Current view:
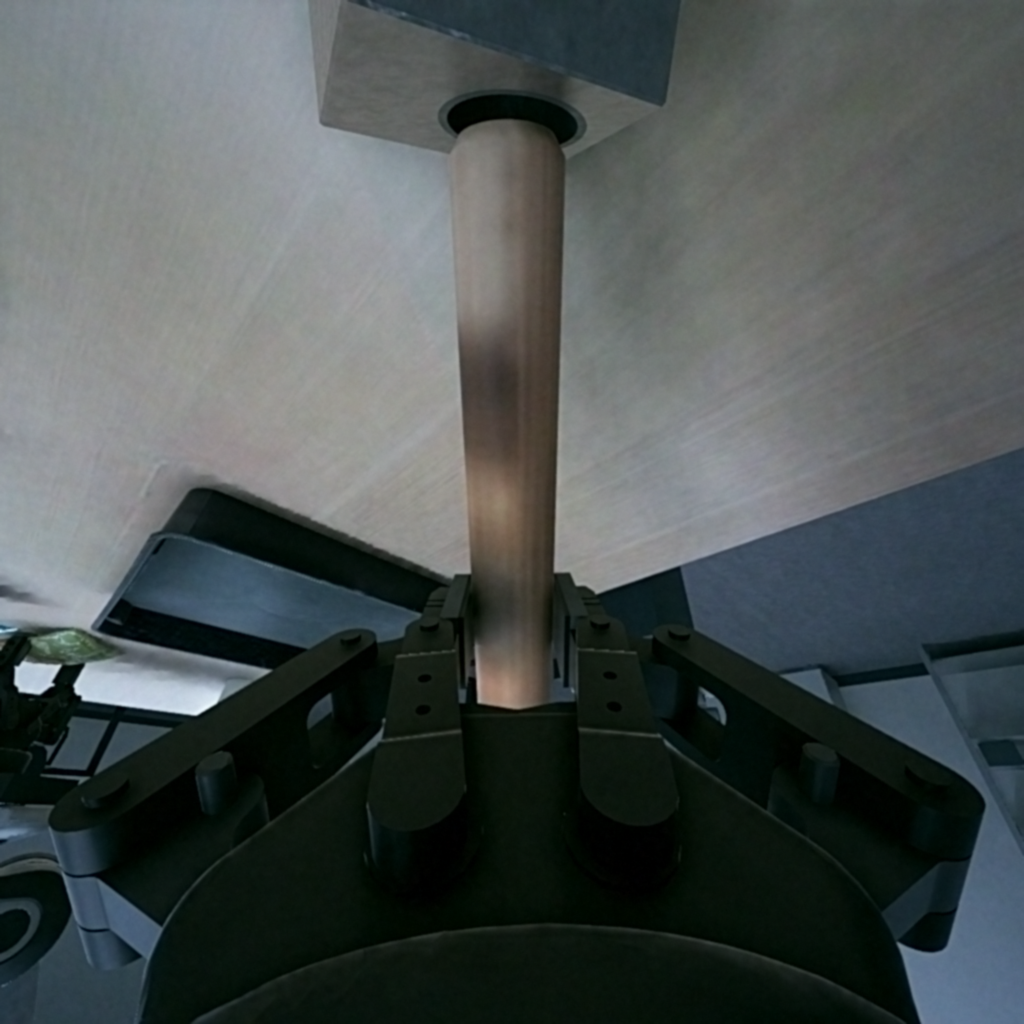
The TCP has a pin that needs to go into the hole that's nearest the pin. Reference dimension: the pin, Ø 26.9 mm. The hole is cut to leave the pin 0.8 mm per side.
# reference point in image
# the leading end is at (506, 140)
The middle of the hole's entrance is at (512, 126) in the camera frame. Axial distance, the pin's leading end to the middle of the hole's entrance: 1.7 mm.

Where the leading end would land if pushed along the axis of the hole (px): (506, 131)
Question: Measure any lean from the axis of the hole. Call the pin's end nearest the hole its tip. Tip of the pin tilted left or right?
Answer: Left
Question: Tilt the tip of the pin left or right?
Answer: Right
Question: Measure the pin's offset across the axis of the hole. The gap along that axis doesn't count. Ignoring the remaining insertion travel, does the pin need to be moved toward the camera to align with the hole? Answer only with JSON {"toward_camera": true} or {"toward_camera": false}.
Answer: {"toward_camera": true}
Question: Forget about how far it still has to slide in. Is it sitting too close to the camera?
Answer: No
